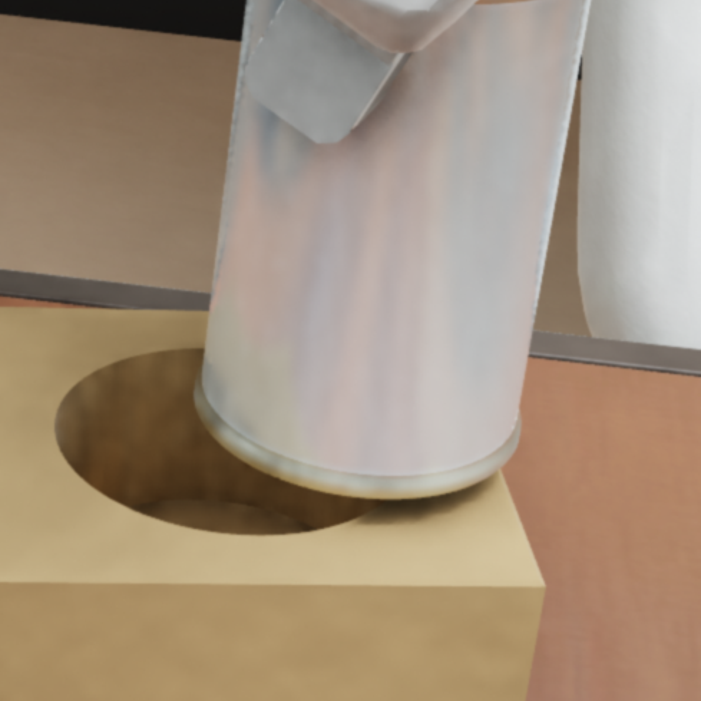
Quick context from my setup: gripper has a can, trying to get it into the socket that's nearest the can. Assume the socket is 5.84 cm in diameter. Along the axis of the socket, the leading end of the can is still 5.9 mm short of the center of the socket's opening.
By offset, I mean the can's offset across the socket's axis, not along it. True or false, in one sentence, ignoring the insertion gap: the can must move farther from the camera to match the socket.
False, it must not move farther from the camera.
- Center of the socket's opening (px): [231, 437]
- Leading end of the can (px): [356, 413]
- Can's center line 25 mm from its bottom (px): [376, 279]
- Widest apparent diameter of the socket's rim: 355 px
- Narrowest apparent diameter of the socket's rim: 183 px
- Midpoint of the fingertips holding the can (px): [382, 33]
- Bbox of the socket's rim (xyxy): [54, 348, 407, 535]
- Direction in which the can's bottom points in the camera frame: [-0.10, 0.86, 0.50]
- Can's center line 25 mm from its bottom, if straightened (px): [374, 280]
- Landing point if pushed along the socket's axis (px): [351, 444]
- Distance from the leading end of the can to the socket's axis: 20 mm
